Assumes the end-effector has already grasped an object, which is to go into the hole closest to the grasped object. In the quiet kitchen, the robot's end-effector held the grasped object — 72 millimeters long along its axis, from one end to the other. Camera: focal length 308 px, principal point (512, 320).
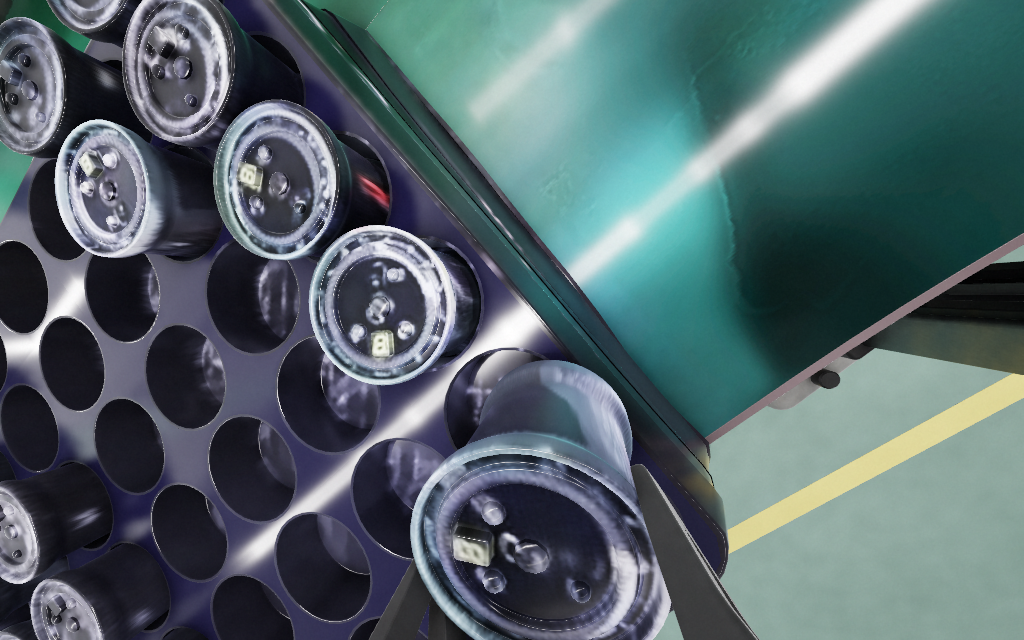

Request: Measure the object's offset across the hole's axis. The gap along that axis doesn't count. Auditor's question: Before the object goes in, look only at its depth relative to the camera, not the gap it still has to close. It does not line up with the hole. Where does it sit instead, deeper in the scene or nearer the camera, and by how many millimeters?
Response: Nearer the camera, 7.6 mm
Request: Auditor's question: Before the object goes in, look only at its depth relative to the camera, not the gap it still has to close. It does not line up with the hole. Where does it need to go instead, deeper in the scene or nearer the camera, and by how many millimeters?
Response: Deeper in the scene, 7.6 mm
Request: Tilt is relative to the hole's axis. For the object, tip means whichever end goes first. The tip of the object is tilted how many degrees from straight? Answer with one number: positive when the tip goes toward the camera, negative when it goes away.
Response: +6°
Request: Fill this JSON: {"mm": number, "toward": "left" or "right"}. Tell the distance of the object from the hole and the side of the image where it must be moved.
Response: {"mm": 22.8, "toward": "left"}
